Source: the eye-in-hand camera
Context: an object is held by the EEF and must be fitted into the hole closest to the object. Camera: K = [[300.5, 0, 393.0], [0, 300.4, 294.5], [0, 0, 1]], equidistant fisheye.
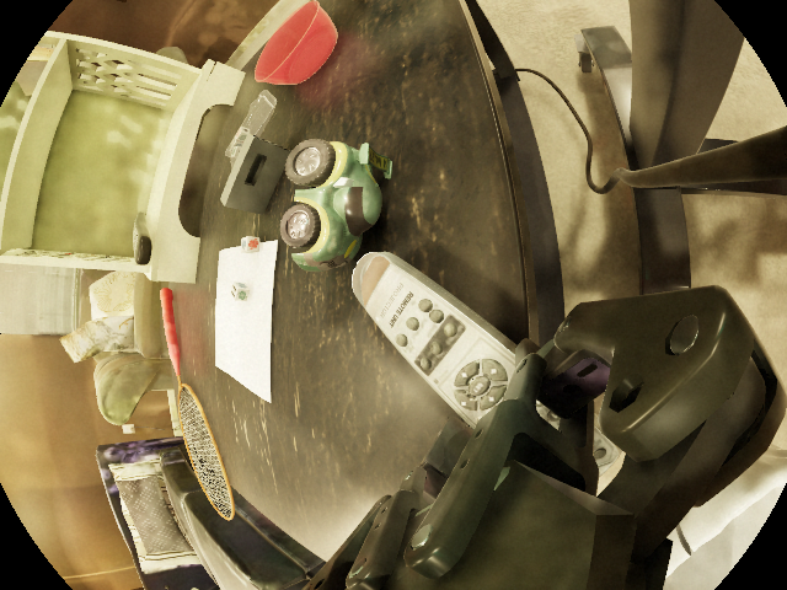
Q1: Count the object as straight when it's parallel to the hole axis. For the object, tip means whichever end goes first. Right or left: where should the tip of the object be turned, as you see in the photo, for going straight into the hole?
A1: right
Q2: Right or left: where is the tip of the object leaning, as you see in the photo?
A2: left
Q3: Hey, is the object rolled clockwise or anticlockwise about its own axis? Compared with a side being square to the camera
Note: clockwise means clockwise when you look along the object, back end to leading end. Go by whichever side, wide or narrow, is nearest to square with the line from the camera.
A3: anticlockwise
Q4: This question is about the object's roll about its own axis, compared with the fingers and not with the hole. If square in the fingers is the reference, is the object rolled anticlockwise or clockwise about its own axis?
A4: anticlockwise
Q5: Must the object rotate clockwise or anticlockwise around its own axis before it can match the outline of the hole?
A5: clockwise
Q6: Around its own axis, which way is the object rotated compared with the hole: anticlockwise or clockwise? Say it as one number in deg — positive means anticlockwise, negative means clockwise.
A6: 10
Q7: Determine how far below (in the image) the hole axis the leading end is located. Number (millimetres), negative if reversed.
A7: 3.4
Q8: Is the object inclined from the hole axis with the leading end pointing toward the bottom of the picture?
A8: no
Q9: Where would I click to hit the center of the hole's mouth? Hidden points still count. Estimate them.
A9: (255, 170)
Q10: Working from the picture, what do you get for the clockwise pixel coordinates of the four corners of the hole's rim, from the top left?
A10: (257, 153), (267, 156), (254, 186), (243, 183)
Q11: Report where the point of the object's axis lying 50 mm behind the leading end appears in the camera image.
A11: (424, 321)
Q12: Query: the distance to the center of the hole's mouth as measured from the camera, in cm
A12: 32.1 cm
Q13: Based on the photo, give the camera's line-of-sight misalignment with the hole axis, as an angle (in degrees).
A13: 24 degrees
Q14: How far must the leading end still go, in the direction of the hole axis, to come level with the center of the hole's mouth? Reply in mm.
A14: Hard to tell from this far: roughly 162 to 195 mm. A closer look would help.
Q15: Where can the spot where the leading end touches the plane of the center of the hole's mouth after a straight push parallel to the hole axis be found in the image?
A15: (257, 172)
